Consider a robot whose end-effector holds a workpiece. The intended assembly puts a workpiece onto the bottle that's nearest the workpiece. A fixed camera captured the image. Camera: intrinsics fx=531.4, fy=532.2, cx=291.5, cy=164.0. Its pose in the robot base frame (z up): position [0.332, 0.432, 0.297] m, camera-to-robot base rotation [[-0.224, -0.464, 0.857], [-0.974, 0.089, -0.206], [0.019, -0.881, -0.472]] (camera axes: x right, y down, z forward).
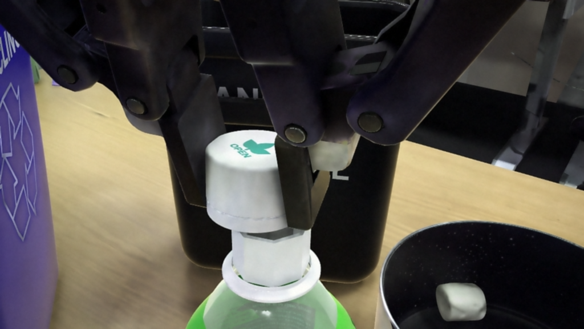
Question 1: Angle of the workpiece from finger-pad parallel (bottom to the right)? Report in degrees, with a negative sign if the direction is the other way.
0
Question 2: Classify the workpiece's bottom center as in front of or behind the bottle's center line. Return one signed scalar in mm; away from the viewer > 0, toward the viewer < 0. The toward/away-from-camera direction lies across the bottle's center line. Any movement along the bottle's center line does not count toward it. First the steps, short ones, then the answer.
Bottom at [255, 208], bottle at [271, 219]
Gap along the axis ≈ 2.9 mm
Pushed straight on, it lands at [255, 216]
Its miss has a component of 3.5 px away from the viewer
Scale that way ≈ 1.79 px/mm
Offset = 3.5 / 1.79 = 2.0 mm
Final answer: 2.0
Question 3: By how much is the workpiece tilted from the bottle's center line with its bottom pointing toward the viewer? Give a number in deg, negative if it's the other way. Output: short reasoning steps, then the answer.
Bottom at [255, 208]
20 mm back along its center line: [255, 149]
If it were straight, that would be at [254, 150]
The difference has a component of 1.7 px away from the viewer
At about 1.52 px/mm, that's 1.7 / 1.52 = 1.1 mm
Its top leans asin(1.1 / 20) = 3° that way, so its bottom points toward the viewer
Final answer: 3
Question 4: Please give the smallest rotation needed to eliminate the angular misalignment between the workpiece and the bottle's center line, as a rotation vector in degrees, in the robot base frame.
[-2, -3, 0]
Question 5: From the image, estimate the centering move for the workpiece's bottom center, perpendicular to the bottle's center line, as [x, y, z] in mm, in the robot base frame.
[-2.8, -4.8, 0.0]
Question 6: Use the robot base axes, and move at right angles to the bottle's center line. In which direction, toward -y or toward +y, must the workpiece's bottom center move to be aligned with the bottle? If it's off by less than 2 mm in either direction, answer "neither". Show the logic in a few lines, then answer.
Move to the right ≈ 5.2 mm, along [-0.17, -0.98, 0.00]
Move away from the viewer ≈ -1.9 mm, along [0.98, -0.17, 0.00]
y: 5.2 × -0.98 + -1.9 × -0.17 = -4.8 mm
Final answer: -y
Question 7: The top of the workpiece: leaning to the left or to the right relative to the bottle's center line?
right
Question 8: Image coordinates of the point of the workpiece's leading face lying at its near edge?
[254, 234]
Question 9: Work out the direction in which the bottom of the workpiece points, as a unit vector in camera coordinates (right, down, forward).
[-0.04, 0.91, 0.42]
